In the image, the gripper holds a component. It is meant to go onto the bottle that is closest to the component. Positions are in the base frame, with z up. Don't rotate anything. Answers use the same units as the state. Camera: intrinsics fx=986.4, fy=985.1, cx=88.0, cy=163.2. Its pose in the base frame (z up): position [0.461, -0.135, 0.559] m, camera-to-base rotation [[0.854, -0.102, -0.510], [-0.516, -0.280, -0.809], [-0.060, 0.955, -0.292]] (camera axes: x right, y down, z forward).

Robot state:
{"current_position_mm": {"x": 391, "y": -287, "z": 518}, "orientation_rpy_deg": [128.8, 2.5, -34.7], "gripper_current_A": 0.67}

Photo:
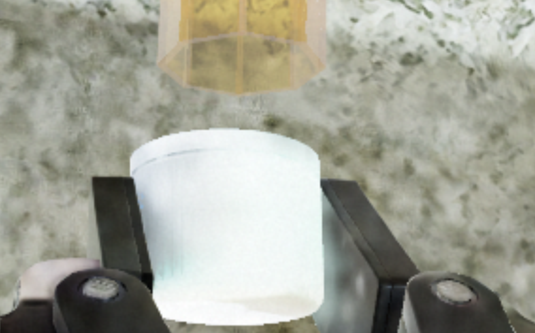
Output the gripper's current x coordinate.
391

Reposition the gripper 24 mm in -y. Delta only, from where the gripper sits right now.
{"x": 0, "y": -24, "z": 0}

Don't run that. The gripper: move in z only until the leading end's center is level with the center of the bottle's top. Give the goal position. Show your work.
Now at {"x": 391, "y": -287, "z": 518}
Move by {"x": 0, "y": 0, "z": -13}
x: 391 + 0 = 391
y: -287 + 0 = -287
z: 518 - 13 = 505
Final answer: {"x": 391, "y": -287, "z": 505}
